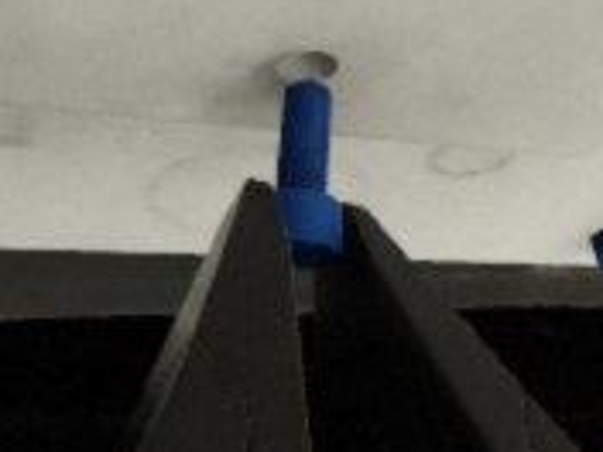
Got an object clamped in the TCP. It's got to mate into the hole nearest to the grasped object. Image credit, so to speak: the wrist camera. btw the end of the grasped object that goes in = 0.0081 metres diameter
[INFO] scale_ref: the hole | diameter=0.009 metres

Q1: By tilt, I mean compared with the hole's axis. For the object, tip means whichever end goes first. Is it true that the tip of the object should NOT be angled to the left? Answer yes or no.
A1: no
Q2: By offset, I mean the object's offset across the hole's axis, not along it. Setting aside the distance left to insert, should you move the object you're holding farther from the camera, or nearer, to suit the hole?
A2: Nearer
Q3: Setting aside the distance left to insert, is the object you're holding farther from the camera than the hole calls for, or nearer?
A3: Farther
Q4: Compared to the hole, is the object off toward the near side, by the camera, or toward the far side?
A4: Toward the far side, 2 mm.
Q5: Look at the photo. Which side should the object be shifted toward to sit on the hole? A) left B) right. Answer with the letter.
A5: B
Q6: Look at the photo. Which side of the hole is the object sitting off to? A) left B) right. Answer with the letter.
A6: A
